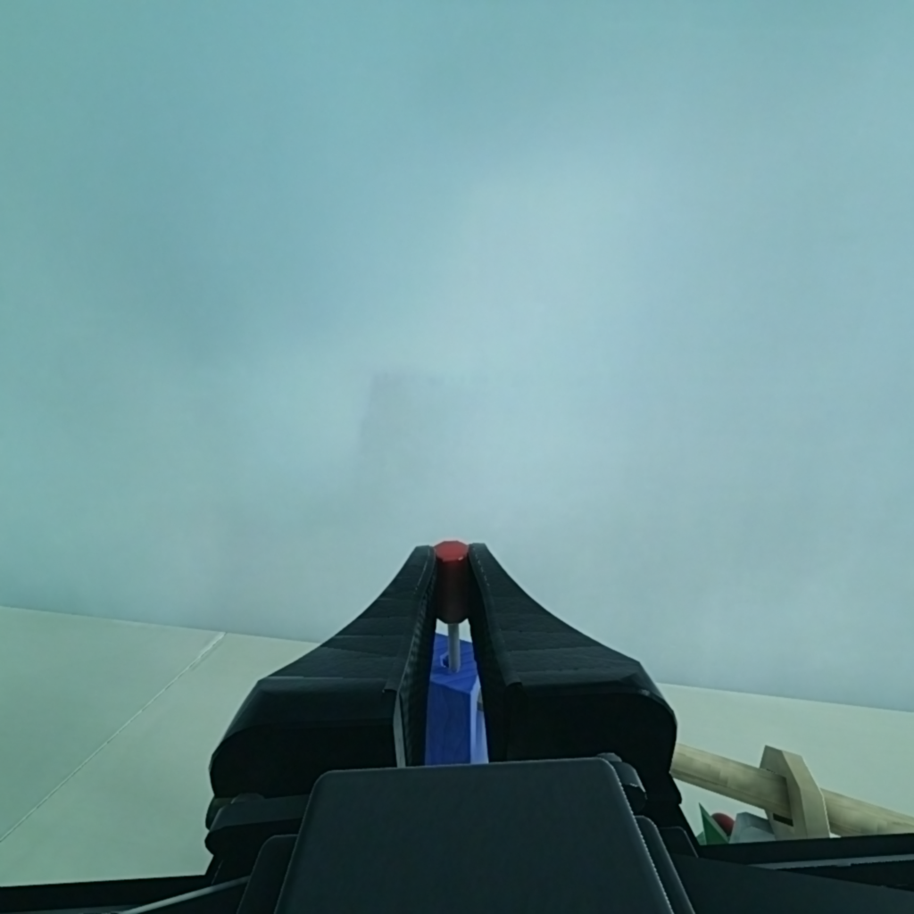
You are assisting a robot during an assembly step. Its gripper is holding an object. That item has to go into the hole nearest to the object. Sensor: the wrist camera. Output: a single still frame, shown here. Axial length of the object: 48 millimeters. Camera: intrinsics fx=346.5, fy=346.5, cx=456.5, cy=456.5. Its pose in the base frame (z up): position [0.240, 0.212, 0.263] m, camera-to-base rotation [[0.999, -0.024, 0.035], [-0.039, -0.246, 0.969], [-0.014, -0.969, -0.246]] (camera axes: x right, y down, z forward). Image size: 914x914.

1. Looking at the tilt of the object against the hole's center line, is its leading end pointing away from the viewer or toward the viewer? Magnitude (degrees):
1° toward

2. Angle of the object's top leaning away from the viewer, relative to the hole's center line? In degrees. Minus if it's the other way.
+1

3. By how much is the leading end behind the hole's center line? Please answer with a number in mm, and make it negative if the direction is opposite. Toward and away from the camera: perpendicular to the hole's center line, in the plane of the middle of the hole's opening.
-6.5

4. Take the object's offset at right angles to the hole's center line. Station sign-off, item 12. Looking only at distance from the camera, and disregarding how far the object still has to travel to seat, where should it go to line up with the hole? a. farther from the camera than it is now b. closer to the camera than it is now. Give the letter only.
a

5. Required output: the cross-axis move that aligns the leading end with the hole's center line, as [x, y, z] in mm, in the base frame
[-1.5, 6.5, 0.0]

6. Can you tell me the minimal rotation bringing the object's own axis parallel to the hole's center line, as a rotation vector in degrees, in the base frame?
[1, 1, 0]

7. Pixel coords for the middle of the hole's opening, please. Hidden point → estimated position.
(450, 659)

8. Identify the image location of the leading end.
(454, 671)

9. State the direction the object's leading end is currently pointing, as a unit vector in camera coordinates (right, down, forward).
[0.03, 0.97, 0.23]

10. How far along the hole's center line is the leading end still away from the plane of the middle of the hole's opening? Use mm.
1.2 mm

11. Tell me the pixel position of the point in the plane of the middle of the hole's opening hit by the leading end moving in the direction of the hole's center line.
(454, 673)
